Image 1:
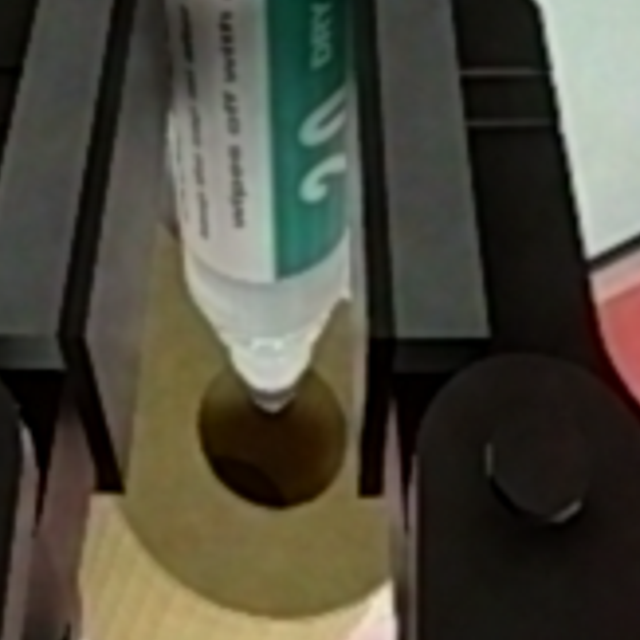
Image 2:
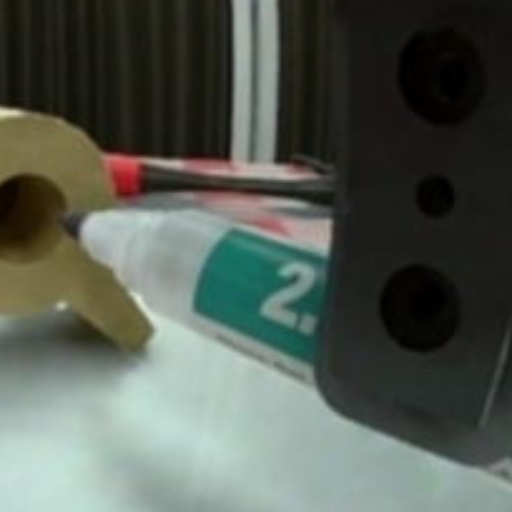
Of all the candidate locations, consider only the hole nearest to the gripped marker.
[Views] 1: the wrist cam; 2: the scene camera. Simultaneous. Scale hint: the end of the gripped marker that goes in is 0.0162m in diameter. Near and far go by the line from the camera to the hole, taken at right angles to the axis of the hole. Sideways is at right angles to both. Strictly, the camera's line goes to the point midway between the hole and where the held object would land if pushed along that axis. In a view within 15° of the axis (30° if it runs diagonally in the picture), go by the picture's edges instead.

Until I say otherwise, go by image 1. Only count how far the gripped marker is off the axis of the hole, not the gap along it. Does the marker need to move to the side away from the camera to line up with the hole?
Yes
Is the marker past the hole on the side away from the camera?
No
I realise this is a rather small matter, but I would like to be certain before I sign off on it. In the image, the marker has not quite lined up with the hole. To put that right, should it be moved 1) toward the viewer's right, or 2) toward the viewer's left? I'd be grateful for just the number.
1
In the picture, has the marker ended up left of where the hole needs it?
Yes
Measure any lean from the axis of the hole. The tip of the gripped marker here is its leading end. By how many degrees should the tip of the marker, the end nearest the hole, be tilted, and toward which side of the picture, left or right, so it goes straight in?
14° to the left
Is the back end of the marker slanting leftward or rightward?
It slants leftward.
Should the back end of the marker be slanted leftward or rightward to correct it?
It should be slanted rightward.
